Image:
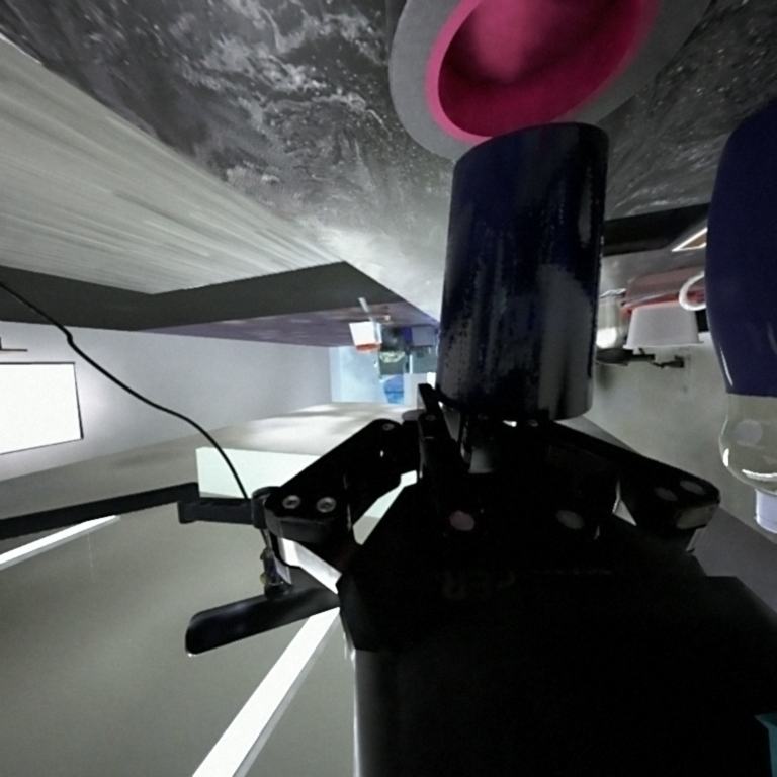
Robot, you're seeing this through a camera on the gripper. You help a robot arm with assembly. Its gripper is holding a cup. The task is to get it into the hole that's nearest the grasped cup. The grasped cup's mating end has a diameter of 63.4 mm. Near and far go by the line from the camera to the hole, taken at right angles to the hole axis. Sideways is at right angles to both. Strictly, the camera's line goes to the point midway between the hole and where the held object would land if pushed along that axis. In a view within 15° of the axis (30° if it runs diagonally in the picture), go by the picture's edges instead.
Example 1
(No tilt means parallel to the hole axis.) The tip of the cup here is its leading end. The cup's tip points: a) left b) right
b
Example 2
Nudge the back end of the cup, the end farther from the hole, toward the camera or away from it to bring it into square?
Toward the camera
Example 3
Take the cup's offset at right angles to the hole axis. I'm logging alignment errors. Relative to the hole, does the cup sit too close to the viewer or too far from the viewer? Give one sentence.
It sits too far from the viewer.
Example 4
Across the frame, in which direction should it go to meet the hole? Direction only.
right
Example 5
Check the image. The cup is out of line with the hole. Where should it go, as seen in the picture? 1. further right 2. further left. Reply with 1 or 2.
1
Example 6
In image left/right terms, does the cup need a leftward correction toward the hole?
No
